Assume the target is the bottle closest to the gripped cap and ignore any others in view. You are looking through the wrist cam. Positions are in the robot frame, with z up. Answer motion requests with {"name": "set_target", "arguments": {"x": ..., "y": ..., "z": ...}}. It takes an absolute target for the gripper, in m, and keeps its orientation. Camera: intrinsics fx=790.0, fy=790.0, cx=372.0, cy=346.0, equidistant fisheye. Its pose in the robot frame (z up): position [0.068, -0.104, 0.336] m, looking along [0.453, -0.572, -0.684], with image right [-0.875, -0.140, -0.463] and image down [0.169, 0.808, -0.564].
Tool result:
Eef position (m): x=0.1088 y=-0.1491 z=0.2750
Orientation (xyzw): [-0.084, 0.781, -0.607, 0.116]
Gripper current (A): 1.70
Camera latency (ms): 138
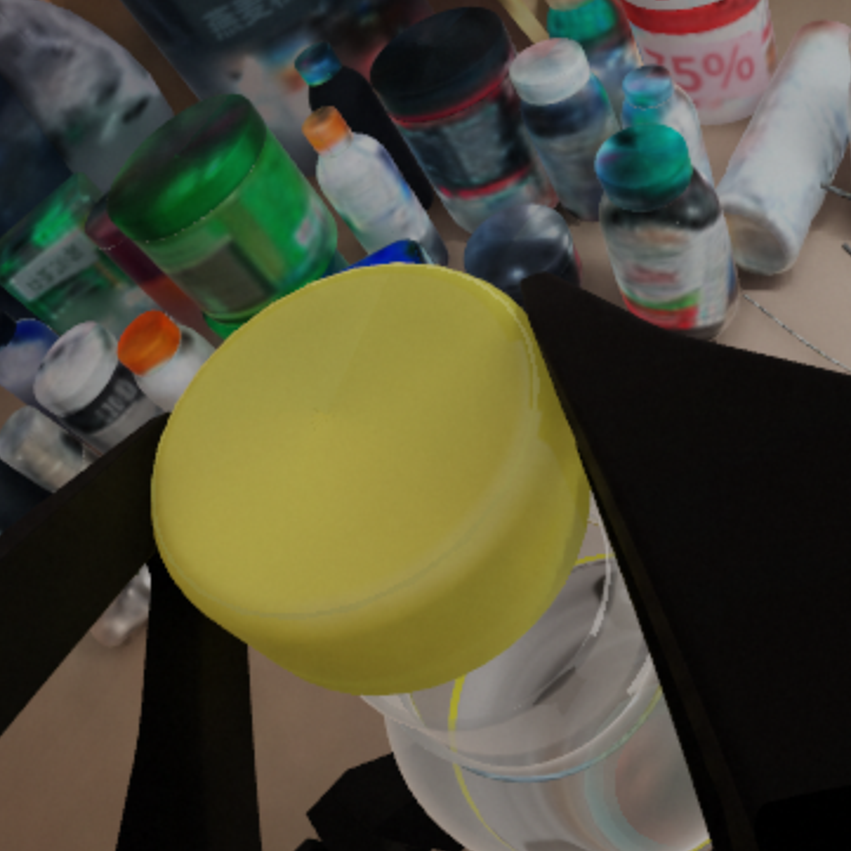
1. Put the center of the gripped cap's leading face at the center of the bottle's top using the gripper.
{"name": "set_target", "arguments": {"x": 0.1062, "y": -0.1458, "z": 0.2628}}

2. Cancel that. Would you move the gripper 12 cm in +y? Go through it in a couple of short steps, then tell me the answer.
Now at x=0.1088 y=-0.1491 z=0.2750
Move by x=0.0000 y=0.1200 z=0.0000
x: 0.1088 + 0.0000 = 0.1088
y: -0.1491 + 0.1200 = -0.0291
z: 0.2750 + 0.0000 = 0.2750
So: {"name": "set_target", "arguments": {"x": 0.1088, "y": -0.0291, "z": 0.2750}}
